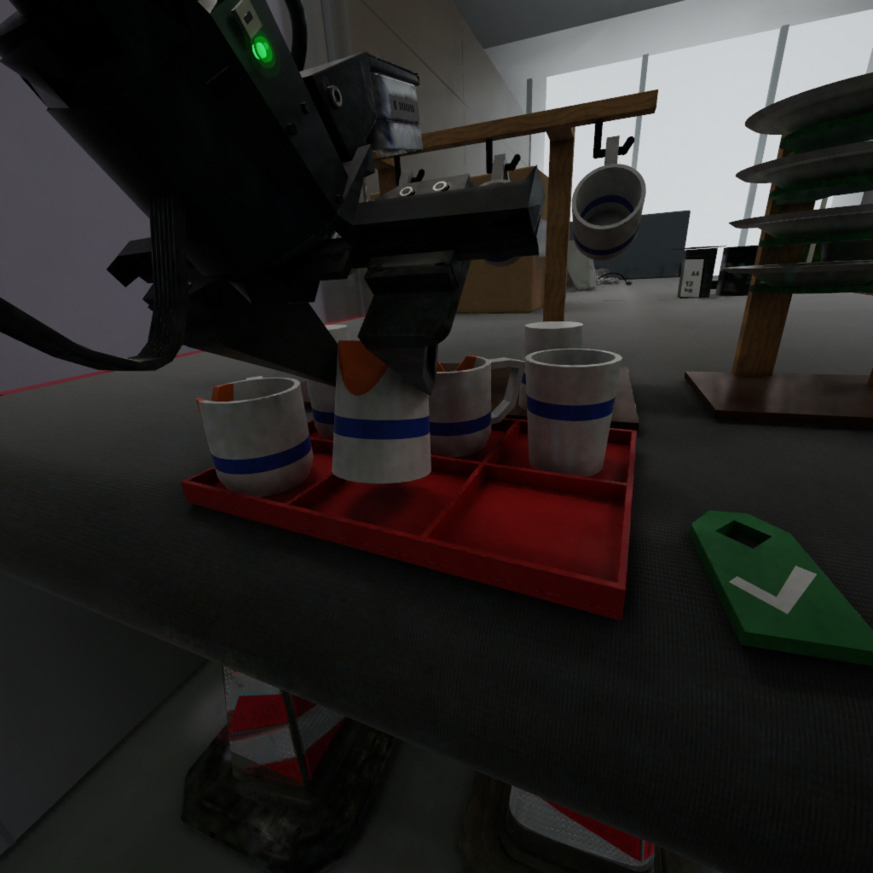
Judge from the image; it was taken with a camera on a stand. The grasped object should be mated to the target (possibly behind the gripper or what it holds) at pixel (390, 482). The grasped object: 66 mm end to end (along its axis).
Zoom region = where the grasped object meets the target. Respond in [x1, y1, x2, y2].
[250, 240, 630, 620]
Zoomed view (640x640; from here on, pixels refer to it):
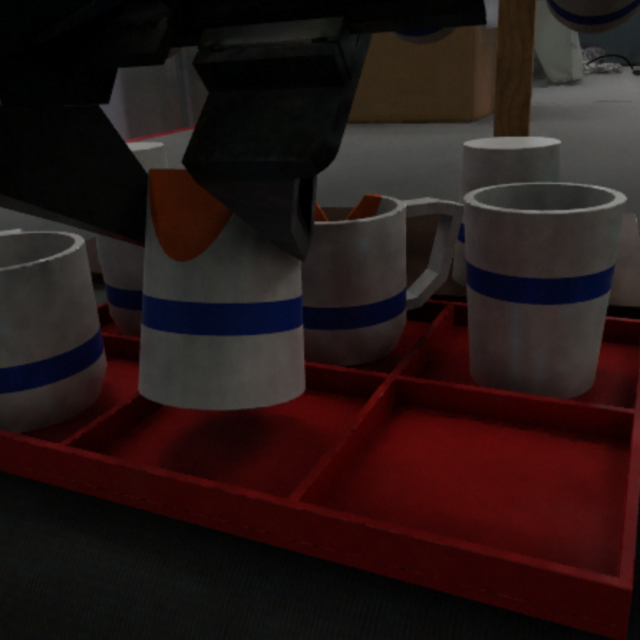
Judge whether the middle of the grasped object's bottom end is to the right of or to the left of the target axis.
Left
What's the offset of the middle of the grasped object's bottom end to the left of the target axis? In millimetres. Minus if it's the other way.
3.7
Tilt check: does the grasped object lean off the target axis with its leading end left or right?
Left
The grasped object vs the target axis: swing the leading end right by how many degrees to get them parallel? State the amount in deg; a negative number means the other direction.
7
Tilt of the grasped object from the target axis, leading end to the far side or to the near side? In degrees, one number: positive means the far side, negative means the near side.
-11
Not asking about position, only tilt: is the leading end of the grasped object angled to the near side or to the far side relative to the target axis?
Near side
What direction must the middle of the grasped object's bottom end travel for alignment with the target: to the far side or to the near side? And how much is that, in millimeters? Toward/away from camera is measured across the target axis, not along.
Far side, 1.3 mm
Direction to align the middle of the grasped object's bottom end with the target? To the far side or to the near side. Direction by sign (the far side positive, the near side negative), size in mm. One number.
1.3
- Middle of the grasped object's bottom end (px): [223, 386]
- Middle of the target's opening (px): [237, 408]
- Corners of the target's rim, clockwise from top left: [64, 445], [204, 350], [387, 376], [287, 499]
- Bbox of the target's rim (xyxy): [64, 350, 387, 499]
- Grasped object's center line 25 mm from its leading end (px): [223, 308]
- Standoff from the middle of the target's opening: 9.1 mm
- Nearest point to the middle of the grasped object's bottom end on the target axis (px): [234, 383]
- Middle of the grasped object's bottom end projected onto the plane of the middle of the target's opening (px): [226, 412]
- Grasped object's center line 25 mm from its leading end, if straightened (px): [214, 312]
